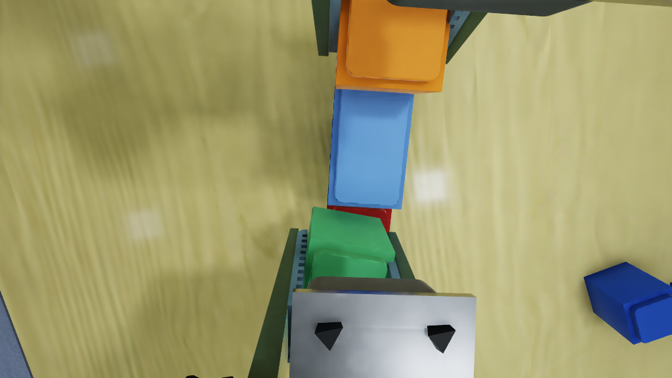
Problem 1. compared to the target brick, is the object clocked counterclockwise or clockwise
clockwise
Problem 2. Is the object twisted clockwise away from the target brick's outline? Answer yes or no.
Yes
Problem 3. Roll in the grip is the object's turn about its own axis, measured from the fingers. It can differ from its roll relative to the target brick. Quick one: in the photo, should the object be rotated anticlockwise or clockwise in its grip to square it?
It should be rotated anticlockwise in its grip.
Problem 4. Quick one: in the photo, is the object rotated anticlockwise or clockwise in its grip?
It's rotated clockwise in its grip.
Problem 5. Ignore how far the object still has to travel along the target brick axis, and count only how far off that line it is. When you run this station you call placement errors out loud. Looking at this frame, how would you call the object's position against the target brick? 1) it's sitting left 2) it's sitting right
1
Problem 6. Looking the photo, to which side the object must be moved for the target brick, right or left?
Right
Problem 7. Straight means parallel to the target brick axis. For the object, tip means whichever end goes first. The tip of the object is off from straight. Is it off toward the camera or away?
toward
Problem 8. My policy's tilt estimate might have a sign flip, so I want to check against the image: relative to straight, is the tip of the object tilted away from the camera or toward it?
The tip is tilted toward the camera.
